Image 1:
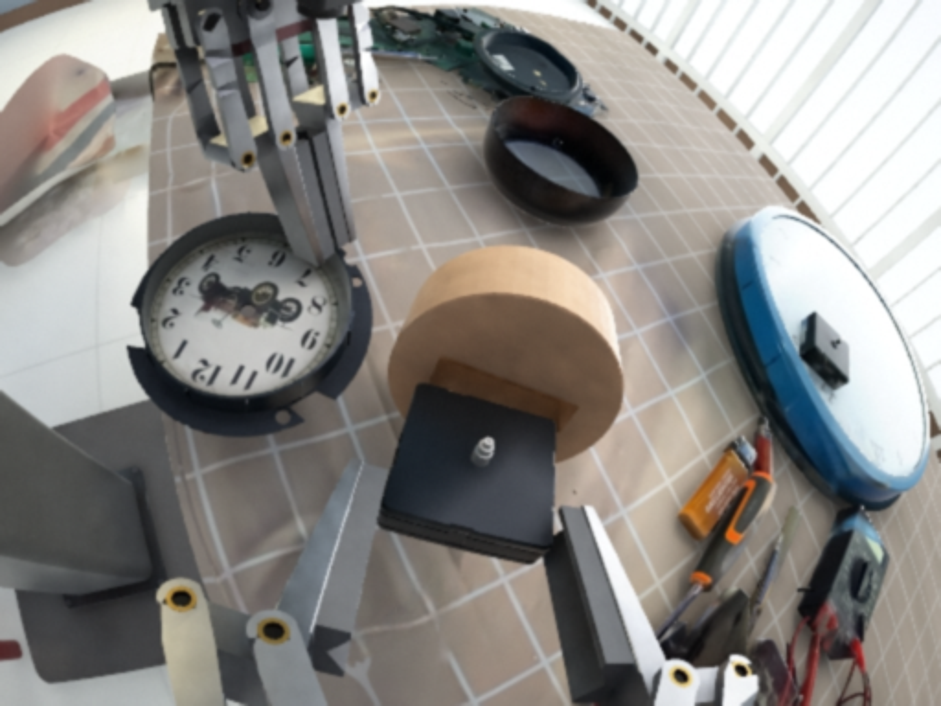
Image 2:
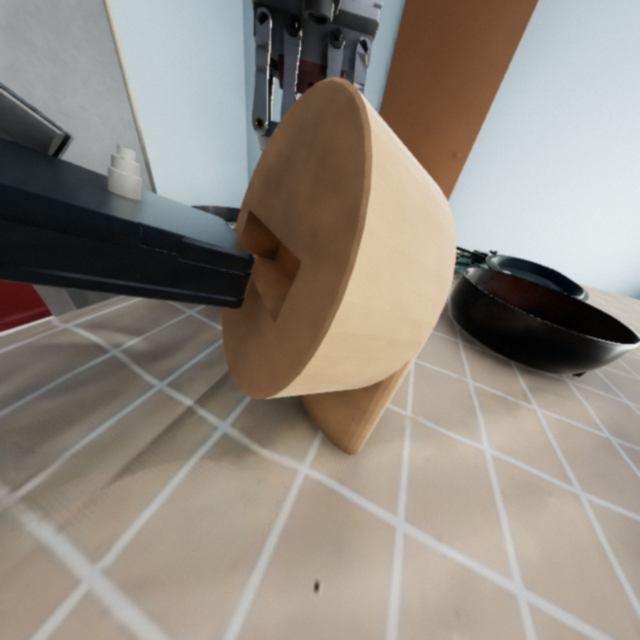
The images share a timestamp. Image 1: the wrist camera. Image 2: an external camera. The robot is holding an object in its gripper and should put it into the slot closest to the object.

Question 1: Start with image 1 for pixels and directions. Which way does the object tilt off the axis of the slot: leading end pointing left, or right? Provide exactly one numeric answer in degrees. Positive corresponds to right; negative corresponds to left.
-0.6
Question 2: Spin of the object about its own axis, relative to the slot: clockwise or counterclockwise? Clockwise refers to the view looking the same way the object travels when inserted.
Counterclockwise
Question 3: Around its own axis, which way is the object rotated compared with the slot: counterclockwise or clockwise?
Counterclockwise
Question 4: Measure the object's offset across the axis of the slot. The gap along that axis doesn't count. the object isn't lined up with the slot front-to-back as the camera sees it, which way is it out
back, away from the camera
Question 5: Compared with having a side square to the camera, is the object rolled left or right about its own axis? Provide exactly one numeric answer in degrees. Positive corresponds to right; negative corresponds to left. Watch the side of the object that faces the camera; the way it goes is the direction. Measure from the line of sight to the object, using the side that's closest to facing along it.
10.2
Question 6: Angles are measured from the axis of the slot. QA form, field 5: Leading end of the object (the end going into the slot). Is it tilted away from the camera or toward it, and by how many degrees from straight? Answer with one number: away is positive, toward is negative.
-1.8°
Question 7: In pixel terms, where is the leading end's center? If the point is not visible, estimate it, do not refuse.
[483, 412]
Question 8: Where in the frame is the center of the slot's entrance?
[503, 396]
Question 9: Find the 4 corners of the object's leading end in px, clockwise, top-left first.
[419, 379], [556, 418], [542, 441], [412, 404]
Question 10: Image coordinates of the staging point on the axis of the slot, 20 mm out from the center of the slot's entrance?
[498, 434]
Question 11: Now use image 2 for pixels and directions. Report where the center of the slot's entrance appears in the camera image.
[259, 253]
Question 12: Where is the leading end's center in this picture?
[231, 254]
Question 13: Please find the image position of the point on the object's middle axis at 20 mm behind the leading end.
[160, 234]
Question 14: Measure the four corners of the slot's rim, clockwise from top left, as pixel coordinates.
[249, 209], [301, 262], [274, 324], [237, 248]
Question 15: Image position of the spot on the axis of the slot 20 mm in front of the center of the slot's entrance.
[191, 230]
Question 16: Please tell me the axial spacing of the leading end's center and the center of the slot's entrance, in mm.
6.9
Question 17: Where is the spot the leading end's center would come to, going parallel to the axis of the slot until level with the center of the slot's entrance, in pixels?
[251, 259]
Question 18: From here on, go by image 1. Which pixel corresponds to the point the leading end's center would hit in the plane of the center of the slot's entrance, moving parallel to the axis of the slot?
[485, 399]
